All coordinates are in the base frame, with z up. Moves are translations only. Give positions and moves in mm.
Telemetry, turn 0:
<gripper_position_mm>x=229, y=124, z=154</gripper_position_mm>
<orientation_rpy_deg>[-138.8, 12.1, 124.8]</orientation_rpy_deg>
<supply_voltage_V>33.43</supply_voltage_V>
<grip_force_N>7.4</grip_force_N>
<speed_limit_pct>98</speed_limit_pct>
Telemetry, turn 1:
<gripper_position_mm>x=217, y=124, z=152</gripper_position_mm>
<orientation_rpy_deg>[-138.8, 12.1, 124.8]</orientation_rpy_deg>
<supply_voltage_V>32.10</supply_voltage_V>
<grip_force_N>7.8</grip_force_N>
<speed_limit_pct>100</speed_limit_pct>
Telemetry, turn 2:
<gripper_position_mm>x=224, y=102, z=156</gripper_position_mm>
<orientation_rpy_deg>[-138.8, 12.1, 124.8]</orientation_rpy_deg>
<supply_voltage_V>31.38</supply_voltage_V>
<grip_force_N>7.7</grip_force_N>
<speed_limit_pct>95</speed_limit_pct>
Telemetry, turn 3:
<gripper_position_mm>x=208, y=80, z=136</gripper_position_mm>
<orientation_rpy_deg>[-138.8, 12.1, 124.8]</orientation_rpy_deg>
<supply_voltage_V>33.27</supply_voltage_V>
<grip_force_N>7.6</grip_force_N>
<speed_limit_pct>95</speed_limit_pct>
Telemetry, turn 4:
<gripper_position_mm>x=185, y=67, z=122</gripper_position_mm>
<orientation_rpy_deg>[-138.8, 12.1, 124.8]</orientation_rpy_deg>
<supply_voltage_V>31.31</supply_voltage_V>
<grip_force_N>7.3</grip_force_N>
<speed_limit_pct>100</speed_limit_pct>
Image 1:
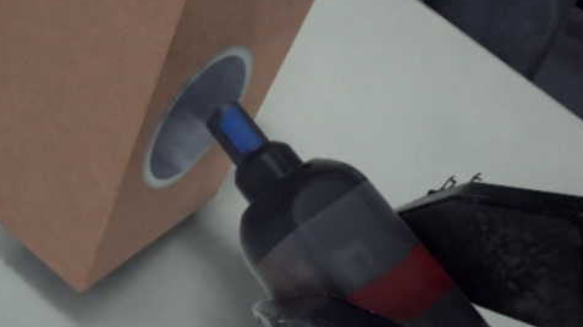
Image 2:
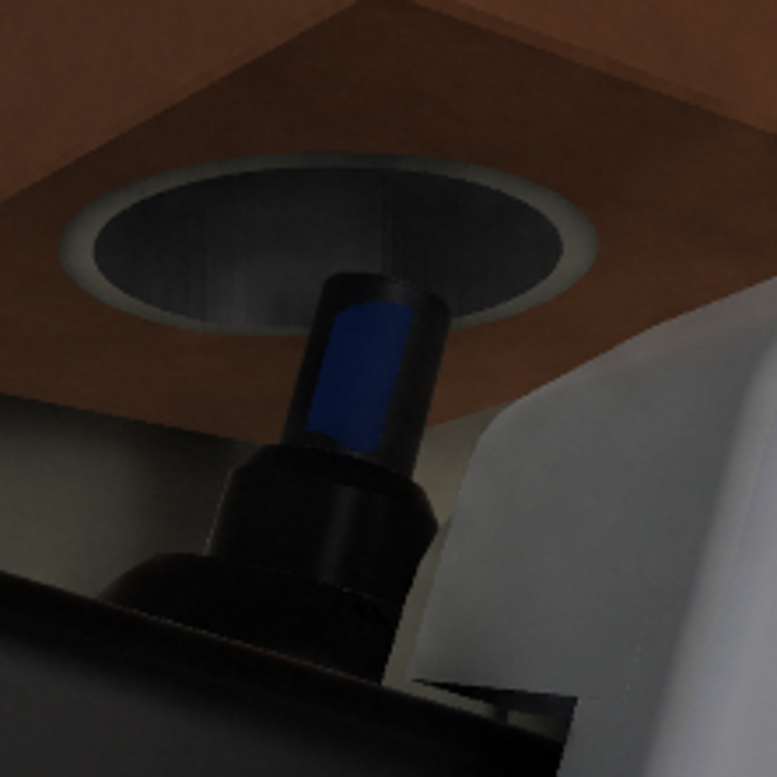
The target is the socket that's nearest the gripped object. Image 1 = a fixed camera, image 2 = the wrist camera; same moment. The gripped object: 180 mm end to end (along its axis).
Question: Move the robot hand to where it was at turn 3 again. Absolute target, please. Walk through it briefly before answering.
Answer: Now at x=185, y=67, z=122
Move by x=23, y=13, z=14
x: 185 + 23 = 208
y: 67 + 13 = 80
z: 122 + 14 = 136
So: x=208, y=80, z=136
